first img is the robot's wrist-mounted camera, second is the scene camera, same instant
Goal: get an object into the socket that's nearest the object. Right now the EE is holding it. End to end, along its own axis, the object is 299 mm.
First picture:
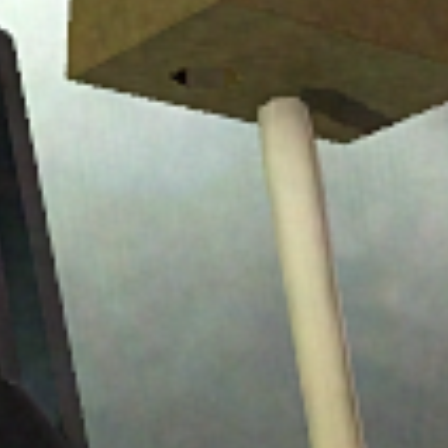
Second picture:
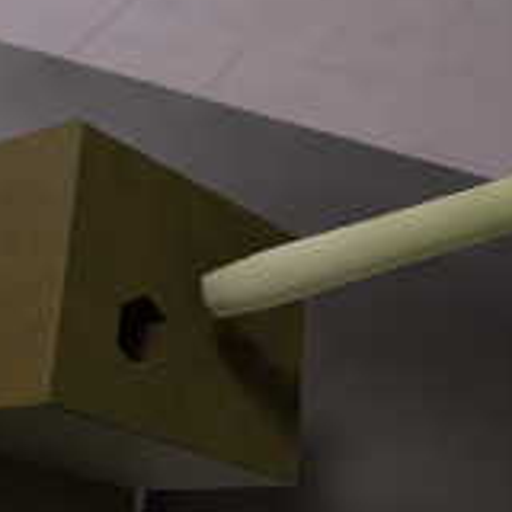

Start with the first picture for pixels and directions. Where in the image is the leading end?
[280, 98]

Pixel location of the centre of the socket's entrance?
[206, 77]

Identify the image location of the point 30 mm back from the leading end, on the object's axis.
[318, 328]

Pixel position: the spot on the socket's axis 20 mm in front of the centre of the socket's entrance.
[203, 233]

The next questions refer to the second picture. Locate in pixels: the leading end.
[207, 297]

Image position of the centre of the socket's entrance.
[143, 332]

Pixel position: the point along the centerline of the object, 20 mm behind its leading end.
[359, 250]

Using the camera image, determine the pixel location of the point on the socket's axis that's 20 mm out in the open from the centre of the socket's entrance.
[290, 312]

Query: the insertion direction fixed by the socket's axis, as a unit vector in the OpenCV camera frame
[-0.74, 0.22, 0.64]

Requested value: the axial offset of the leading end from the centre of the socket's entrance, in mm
3.0 mm

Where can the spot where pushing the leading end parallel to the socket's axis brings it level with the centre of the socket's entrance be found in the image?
[187, 300]

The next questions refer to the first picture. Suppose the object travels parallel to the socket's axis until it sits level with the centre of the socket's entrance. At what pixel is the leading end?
[280, 75]

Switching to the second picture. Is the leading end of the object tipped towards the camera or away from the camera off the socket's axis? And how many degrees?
Towards, 7°

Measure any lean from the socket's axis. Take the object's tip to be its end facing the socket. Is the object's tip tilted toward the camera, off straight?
Yes.

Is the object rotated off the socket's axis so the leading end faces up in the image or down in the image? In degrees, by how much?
Down, 7°

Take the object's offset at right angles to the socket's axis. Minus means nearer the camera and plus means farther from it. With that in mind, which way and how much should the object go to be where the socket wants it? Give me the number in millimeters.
-8.7 mm

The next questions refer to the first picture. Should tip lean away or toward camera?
toward

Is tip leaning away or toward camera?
away
